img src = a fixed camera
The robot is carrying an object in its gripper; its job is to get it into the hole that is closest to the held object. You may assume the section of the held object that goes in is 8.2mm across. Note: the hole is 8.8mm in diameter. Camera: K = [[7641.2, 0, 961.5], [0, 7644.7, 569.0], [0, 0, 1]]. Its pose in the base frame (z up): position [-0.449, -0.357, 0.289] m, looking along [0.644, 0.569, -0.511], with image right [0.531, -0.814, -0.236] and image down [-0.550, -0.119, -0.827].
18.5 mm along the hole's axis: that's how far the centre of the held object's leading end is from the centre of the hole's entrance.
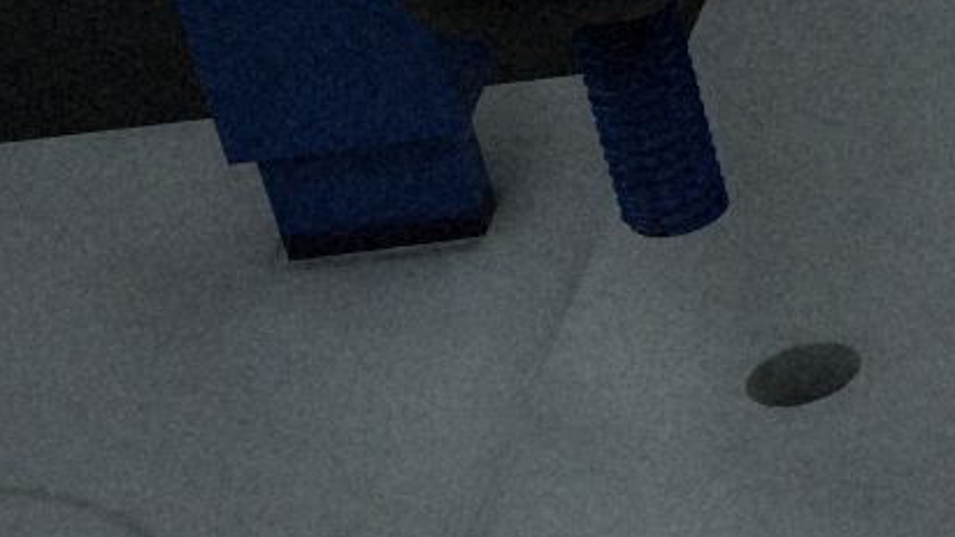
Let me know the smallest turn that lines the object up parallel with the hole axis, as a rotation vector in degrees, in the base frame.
[0, 0, 0]
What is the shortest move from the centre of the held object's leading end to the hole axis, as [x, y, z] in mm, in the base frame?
[7.0, -1.3, 0.0]
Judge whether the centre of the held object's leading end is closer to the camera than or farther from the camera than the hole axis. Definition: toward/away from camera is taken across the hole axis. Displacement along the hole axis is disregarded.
closer
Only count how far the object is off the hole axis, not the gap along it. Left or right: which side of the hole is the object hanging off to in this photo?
left
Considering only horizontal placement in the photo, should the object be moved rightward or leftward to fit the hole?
It should be moved rightward.
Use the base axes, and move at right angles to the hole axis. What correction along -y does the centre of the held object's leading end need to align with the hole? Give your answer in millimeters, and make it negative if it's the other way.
1.3
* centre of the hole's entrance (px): x=802, y=372
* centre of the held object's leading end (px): x=676, y=211
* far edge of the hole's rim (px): x=794, y=345
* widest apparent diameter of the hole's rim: 117 px
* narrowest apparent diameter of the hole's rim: 56 px
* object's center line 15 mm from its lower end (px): x=626, y=36
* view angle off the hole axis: 61°
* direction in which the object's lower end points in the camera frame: [0.23, 0.83, 0.51]
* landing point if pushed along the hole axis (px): x=739, y=420
